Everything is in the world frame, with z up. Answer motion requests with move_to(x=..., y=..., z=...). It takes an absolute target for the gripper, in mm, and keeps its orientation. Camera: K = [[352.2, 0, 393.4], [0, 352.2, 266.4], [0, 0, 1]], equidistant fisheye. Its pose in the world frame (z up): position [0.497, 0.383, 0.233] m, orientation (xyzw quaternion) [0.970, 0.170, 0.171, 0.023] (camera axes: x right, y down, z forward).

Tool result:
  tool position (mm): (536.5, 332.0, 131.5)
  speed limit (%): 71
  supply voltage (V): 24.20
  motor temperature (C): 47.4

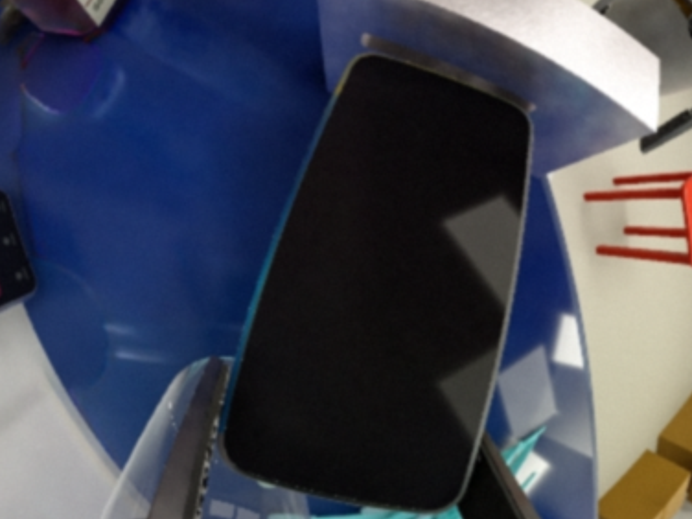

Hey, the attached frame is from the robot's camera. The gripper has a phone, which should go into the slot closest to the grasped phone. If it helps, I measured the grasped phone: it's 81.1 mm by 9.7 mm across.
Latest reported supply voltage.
24.20 V
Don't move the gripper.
move_to(x=536.5, y=332.0, z=131.5)
